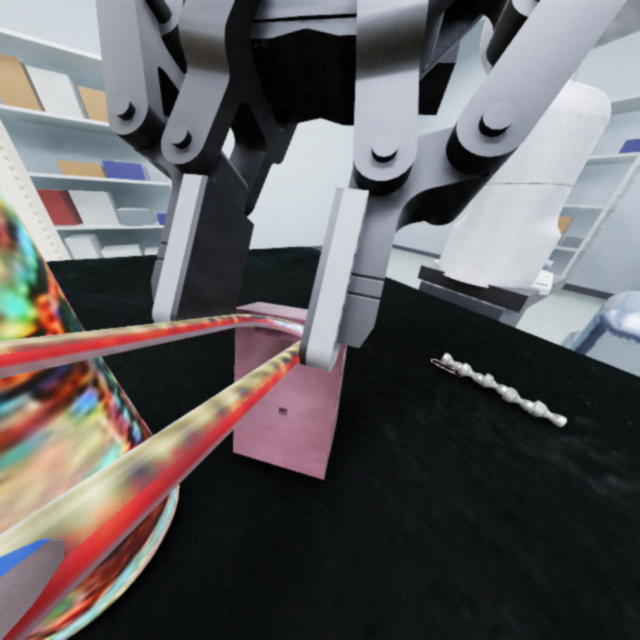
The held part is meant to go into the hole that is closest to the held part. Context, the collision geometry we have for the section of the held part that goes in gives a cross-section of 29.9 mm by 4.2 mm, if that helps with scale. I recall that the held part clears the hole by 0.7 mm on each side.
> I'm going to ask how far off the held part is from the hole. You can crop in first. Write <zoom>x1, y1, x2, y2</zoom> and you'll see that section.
<zoom>10, 180, 350, 520</zoom>
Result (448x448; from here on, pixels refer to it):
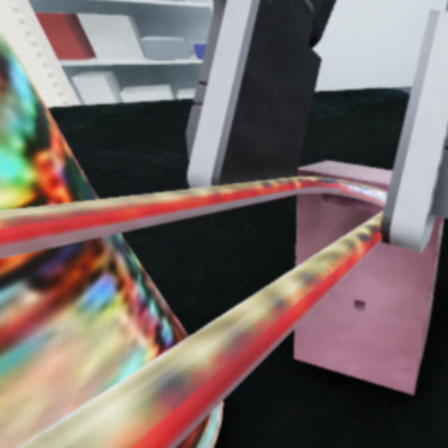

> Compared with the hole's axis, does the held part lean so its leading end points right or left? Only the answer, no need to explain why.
left

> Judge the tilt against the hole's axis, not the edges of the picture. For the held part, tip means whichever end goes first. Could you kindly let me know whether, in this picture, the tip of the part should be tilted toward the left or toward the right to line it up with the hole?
The tip should be tilted toward the right.

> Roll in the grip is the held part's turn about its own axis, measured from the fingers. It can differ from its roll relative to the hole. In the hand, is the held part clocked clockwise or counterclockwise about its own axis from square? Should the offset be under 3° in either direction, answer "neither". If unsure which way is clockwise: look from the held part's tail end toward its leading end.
neither

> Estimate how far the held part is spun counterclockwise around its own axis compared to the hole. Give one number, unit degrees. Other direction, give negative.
-4.1

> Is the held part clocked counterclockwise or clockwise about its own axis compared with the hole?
clockwise

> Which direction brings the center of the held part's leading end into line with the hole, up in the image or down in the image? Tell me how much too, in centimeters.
0.5 cm down

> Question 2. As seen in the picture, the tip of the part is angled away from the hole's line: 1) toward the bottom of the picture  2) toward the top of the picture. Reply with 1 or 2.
1

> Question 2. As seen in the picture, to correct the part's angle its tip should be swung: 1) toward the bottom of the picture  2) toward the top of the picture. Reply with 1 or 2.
2

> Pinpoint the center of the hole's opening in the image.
(368,202)

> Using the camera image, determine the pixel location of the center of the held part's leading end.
(364,190)

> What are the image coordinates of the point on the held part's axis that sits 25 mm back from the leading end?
(322,207)

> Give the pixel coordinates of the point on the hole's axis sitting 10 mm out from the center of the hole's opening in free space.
(355,212)

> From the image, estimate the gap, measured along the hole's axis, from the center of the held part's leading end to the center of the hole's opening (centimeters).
0.5

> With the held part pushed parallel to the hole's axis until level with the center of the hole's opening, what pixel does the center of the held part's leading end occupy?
(370,186)

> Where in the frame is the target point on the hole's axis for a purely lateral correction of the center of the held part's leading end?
(362,207)
